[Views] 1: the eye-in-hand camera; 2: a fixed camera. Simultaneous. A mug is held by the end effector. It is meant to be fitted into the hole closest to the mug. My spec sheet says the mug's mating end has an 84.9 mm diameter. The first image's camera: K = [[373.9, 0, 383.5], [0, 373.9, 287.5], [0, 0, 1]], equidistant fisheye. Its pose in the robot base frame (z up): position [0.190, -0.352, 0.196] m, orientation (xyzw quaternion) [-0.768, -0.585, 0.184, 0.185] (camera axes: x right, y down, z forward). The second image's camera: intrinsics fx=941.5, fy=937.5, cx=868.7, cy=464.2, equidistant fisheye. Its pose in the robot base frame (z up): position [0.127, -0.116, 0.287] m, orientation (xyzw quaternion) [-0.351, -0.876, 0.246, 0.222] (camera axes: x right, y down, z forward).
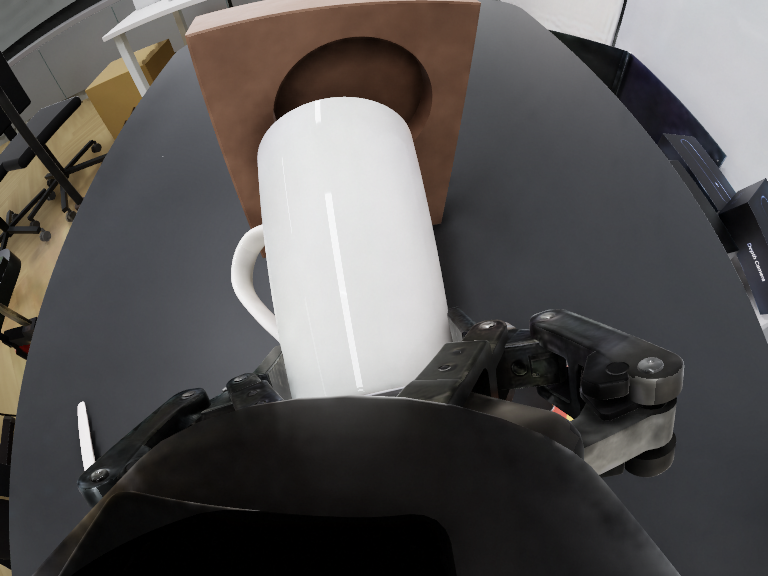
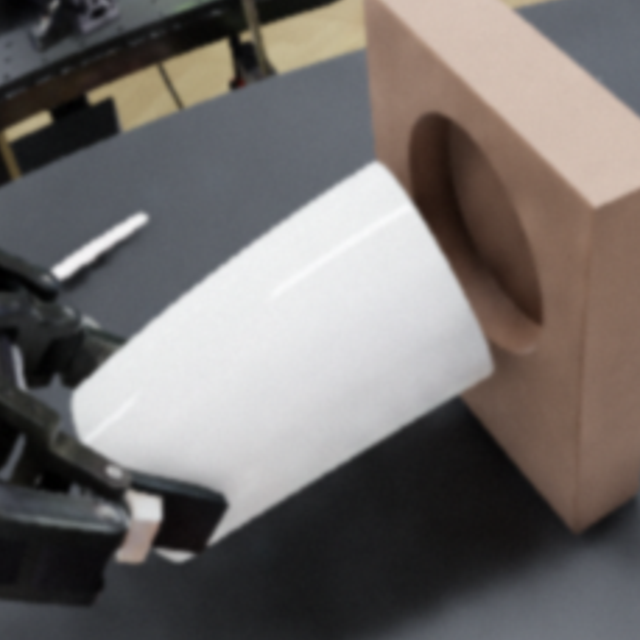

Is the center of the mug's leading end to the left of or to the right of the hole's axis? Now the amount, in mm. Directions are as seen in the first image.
left, 17.3 mm

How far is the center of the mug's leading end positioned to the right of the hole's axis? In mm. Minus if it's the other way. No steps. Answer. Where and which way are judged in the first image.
-17.3

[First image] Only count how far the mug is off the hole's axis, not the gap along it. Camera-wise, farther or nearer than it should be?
Farther

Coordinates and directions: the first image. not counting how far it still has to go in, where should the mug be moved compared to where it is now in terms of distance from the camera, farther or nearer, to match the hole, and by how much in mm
nearer, 18.2 mm

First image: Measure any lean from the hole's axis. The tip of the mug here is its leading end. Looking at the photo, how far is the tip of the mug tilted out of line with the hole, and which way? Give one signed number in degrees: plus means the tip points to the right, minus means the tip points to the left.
5°

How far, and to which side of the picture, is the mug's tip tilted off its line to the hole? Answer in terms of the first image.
5° to the right

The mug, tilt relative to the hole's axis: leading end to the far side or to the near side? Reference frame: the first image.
near side

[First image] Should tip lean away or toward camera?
away
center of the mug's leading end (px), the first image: (335, 154)
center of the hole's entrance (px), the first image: (355, 111)
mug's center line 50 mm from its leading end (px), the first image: (348, 232)
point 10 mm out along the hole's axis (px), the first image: (359, 120)
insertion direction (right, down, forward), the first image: [-0.25, -0.83, 0.50]
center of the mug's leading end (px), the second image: (432, 268)
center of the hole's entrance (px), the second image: (470, 236)
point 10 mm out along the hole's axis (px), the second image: (443, 249)
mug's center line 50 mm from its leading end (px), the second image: (309, 346)
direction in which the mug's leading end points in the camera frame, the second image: [0.74, -0.55, 0.39]
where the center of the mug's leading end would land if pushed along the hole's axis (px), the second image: (452, 258)
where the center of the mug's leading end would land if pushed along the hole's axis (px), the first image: (333, 146)

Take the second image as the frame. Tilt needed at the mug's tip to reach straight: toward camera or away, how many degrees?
Away, 10°

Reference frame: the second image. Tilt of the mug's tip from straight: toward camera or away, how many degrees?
Toward, 10°
